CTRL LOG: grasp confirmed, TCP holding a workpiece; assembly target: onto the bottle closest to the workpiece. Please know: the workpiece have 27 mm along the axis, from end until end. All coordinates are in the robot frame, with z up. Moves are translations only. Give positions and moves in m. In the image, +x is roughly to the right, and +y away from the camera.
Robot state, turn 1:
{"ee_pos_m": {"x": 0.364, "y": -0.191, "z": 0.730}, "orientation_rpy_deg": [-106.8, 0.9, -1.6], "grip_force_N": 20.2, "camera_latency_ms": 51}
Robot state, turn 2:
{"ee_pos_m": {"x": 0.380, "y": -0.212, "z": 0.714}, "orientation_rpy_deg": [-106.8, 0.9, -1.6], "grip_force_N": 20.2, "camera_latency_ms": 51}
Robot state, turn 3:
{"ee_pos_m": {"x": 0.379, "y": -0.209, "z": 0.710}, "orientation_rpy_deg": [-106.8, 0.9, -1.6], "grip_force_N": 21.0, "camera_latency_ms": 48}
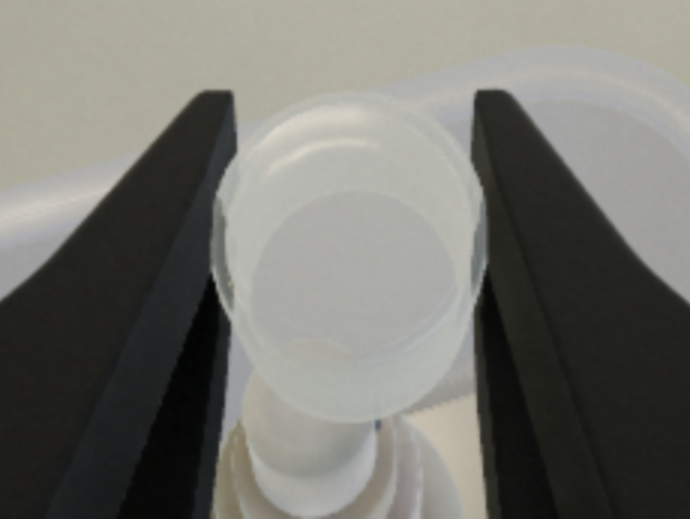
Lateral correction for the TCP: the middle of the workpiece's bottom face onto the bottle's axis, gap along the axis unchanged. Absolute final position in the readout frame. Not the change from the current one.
{"x": 0.374, "y": -0.211, "z": 0.710}
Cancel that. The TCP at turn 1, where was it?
{"x": 0.364, "y": -0.191, "z": 0.730}
